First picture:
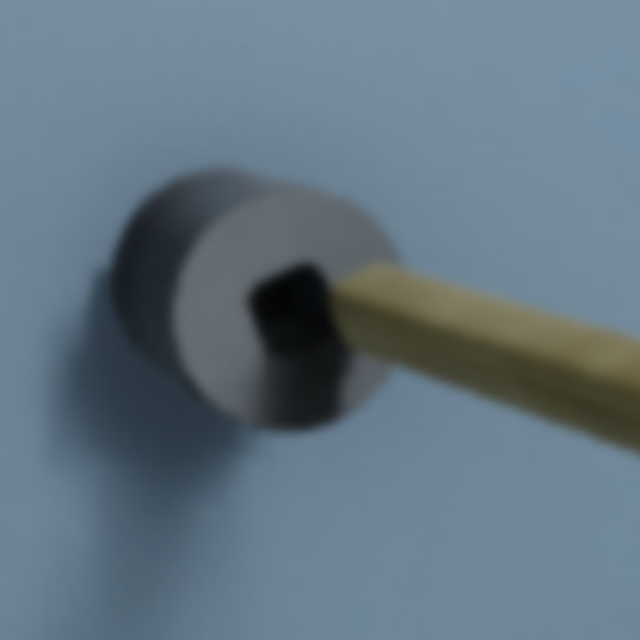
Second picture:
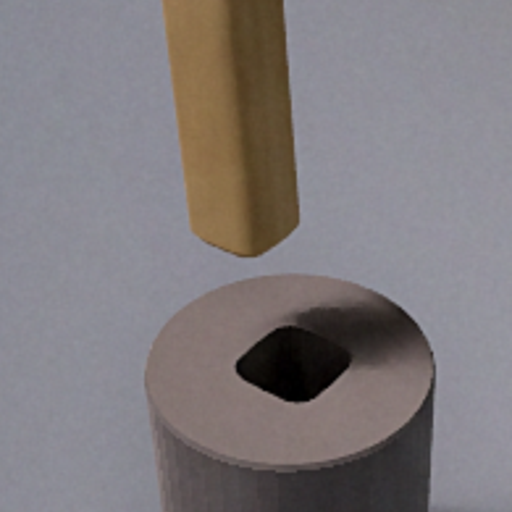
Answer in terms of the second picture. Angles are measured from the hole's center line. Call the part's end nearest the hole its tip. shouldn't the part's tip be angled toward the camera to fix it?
no
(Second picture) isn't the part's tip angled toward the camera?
yes
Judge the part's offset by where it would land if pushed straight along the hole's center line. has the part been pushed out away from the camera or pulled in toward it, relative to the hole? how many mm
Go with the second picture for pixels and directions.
pushed out away from the camera, 2.8 mm
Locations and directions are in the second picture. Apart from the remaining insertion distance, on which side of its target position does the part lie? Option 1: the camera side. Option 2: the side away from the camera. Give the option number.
2
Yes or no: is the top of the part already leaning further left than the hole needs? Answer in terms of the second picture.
yes
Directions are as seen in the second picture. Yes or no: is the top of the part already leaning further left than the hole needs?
yes
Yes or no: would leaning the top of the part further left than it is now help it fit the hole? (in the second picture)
no
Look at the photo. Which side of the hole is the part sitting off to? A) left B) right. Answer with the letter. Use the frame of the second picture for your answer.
A
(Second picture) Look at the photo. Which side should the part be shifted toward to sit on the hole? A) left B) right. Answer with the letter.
B
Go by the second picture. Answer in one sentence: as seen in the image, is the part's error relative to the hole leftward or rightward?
Its error is leftward.
